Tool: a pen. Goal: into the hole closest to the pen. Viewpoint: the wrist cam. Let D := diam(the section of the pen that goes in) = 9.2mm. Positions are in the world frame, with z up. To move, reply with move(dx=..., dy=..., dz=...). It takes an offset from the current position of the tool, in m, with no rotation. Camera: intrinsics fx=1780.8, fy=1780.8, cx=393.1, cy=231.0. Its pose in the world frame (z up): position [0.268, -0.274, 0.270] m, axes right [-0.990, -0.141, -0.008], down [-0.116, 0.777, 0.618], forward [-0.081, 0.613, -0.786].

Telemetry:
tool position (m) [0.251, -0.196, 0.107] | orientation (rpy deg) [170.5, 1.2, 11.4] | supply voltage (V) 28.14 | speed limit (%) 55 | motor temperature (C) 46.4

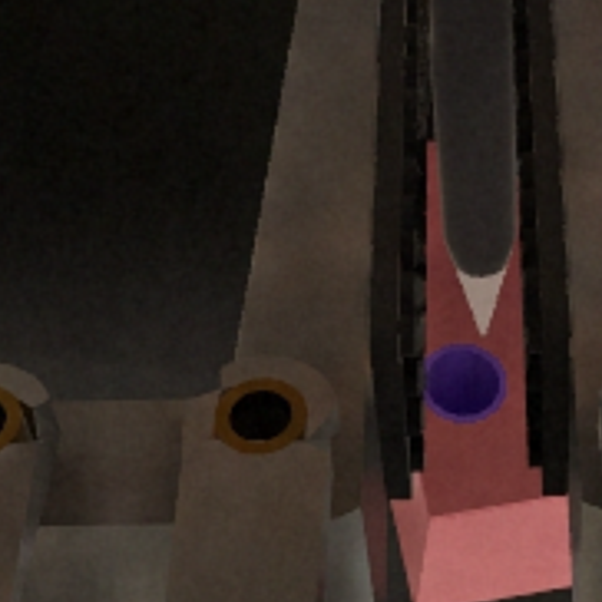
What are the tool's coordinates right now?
[0.251, -0.196, 0.107]
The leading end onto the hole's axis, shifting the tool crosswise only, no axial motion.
move(dx=0.001, dy=0.000, dz=-0.002)
